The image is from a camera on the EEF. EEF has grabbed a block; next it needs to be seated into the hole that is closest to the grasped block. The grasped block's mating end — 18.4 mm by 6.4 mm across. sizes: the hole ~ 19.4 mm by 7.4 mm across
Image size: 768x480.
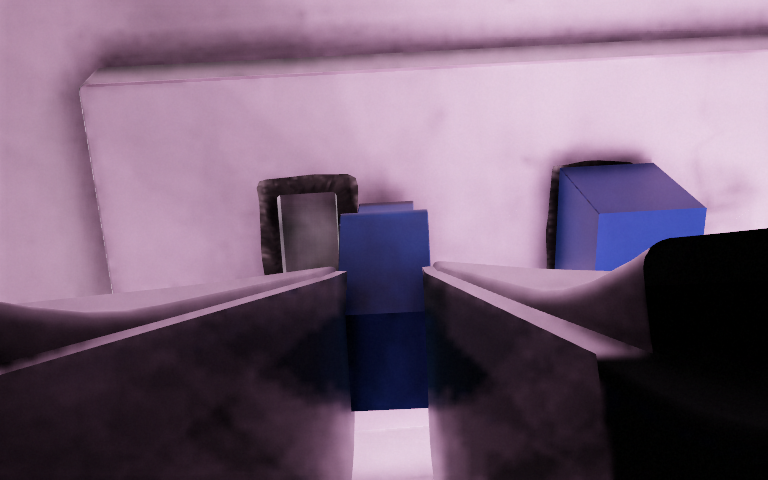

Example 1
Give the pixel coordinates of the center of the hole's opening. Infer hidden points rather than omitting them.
[311, 265]
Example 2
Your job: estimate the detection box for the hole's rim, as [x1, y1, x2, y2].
[275, 191, 344, 336]
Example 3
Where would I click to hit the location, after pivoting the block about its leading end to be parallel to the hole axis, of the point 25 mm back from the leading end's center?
[415, 385]
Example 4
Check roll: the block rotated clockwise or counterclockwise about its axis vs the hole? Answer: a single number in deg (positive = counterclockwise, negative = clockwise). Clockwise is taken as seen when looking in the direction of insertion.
1
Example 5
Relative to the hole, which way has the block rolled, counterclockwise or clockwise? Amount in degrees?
Counterclockwise, 1°
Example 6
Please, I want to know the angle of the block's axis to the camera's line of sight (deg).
18°
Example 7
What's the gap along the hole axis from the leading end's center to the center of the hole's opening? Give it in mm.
4.2 mm
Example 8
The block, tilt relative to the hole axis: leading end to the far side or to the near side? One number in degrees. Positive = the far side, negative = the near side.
8
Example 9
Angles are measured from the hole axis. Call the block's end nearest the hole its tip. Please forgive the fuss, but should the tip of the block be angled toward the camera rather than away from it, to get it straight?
Yes
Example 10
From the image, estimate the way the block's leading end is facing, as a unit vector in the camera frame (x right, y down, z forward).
[0.02, -0.26, 0.96]
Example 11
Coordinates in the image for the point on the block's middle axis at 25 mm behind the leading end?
[388, 355]
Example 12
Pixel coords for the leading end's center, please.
[390, 276]
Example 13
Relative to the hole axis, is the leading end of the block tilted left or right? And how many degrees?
Right, 5°
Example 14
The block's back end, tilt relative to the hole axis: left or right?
Left
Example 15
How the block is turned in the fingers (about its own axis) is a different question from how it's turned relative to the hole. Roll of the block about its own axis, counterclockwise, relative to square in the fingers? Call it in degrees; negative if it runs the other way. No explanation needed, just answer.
1
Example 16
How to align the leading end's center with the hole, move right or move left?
Left
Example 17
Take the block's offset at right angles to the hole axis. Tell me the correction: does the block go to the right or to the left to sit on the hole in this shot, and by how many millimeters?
To the left, 9.5 millimeters
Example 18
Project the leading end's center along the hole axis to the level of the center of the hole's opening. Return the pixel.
[387, 262]
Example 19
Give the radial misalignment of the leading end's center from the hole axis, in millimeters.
9.5 mm
